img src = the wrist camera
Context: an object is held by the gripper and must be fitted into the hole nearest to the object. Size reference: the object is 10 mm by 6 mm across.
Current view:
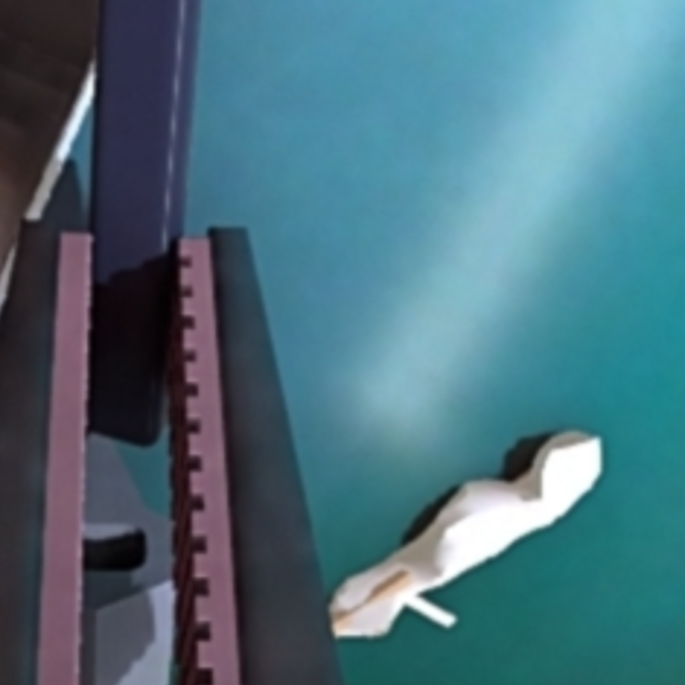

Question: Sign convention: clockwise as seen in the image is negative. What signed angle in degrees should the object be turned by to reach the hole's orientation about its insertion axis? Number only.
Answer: 21.4

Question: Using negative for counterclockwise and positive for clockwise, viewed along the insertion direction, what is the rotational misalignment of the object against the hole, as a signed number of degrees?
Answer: +21.4°
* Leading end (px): (122, 432)
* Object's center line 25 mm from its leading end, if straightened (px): (129, 255)
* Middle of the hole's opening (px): (97, 546)

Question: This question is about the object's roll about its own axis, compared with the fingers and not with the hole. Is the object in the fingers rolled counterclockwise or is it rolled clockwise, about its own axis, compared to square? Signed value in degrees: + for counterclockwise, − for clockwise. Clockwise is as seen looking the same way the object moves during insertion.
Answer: -21.8

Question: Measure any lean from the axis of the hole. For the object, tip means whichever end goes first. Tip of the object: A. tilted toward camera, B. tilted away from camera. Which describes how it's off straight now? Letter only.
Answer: B

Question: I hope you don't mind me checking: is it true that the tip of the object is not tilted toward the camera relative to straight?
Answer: Yes
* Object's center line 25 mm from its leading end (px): (133, 259)
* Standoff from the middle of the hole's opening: 20 mm

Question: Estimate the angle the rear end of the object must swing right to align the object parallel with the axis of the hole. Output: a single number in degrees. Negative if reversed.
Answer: -1.2

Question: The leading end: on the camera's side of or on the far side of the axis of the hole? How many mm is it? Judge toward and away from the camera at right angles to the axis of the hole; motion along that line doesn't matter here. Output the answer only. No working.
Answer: 0 mm
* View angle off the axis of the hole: 44.6°
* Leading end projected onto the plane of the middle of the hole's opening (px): (118, 548)
